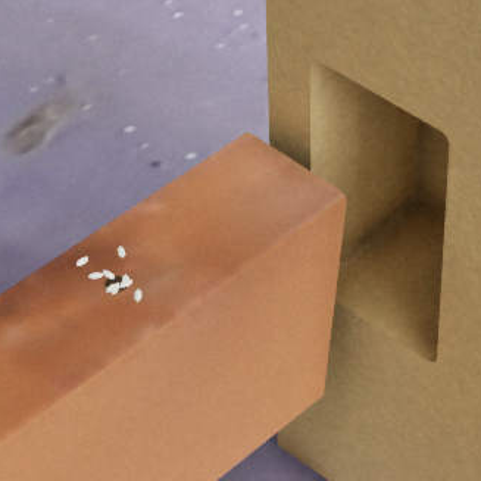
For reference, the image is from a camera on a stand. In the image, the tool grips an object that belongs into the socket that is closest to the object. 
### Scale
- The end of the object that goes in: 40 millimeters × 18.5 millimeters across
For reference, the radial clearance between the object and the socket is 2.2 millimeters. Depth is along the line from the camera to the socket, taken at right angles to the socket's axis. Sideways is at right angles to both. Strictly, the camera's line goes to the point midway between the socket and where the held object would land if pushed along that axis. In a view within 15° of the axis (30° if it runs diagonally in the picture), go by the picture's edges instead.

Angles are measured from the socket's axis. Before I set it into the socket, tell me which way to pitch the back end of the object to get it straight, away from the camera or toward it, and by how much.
Away from the camera by 5°

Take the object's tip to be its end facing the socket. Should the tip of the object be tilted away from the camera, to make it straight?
No

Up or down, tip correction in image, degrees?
Up 4°

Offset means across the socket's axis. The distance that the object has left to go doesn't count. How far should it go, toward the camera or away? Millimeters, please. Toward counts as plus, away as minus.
+19 mm

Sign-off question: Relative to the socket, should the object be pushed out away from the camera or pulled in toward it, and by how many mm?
In toward the camera, 19 mm
